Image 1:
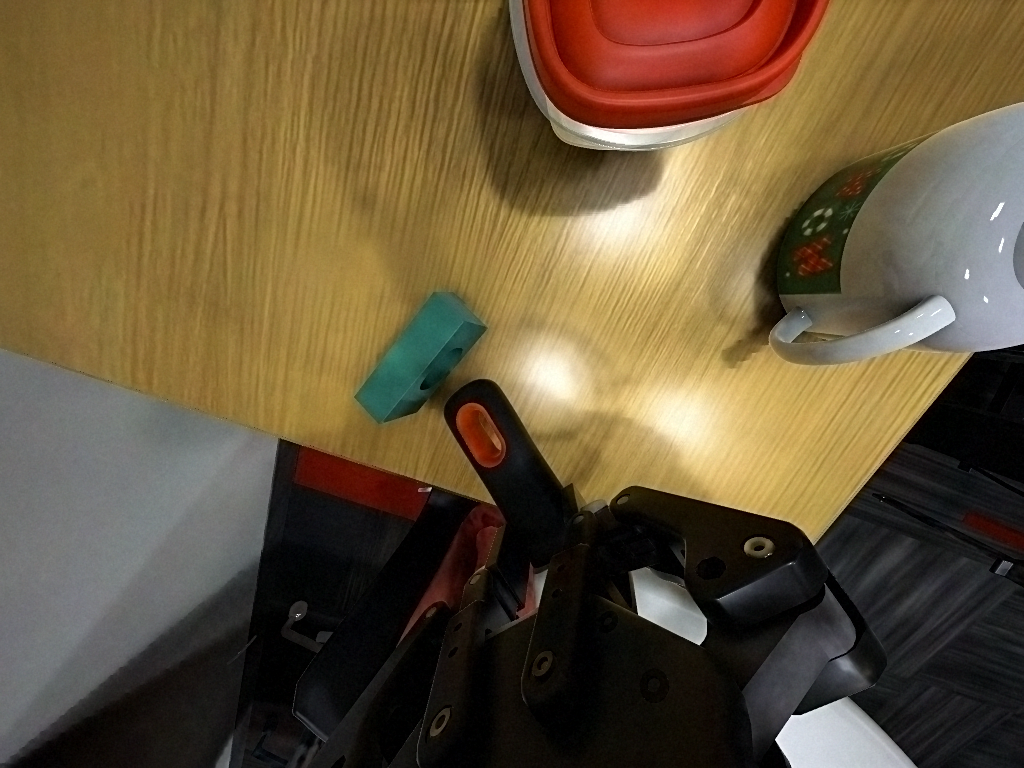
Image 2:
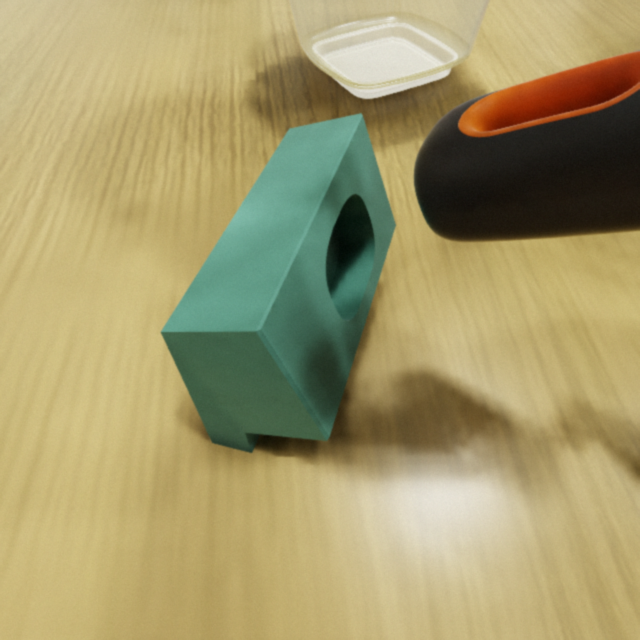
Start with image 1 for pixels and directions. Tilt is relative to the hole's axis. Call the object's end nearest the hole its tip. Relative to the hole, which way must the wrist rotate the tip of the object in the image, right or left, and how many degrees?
Left, 11 degrees
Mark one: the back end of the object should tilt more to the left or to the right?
right
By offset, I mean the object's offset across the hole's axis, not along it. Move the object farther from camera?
Yes
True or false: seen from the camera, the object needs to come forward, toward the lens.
False
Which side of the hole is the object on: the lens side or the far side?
the lens side
